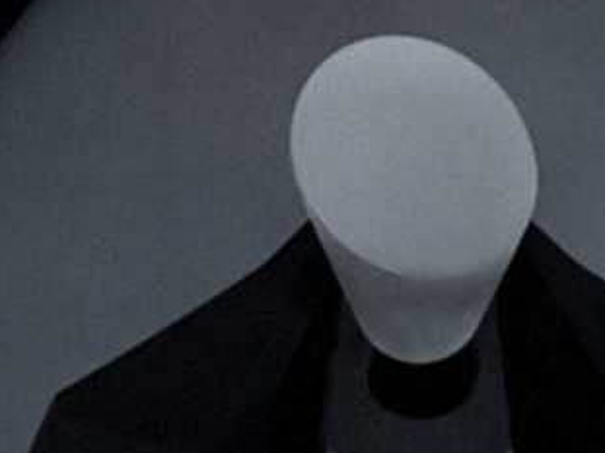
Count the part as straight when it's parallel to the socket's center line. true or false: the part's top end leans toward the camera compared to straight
true

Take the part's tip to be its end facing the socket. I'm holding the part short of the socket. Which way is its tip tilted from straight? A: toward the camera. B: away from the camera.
B

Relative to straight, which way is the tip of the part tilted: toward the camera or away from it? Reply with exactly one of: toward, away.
away

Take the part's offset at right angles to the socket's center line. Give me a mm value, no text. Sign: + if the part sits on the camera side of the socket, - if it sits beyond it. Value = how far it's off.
-12
